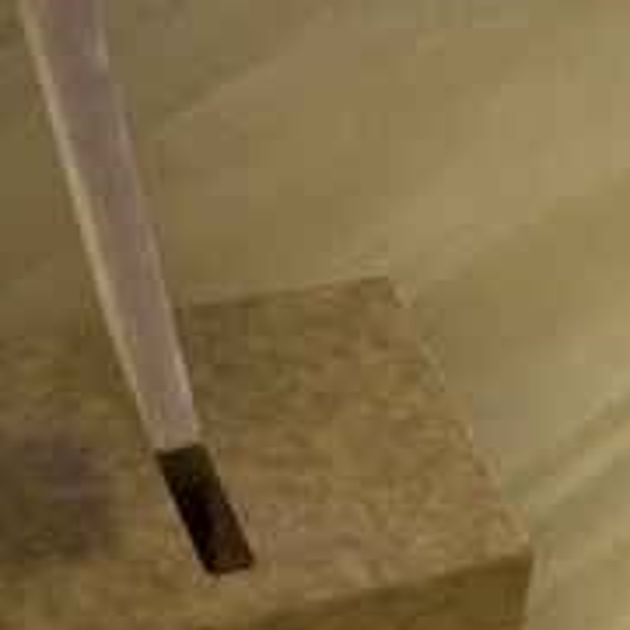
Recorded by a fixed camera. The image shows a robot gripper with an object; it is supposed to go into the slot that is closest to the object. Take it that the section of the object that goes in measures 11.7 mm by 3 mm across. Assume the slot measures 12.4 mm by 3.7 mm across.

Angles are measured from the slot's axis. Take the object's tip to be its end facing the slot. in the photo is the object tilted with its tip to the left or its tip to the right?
right
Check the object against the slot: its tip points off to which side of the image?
Right
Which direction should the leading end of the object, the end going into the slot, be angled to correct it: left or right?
left
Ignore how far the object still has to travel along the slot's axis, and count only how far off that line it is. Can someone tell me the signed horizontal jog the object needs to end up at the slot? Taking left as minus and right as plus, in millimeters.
+2 mm
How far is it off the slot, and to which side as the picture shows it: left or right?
2 mm to the left
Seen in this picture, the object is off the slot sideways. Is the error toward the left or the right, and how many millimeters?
Toward the left, 2 mm
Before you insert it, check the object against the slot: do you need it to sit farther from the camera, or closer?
Closer
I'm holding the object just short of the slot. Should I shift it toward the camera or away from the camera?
I should shift it toward the camera.
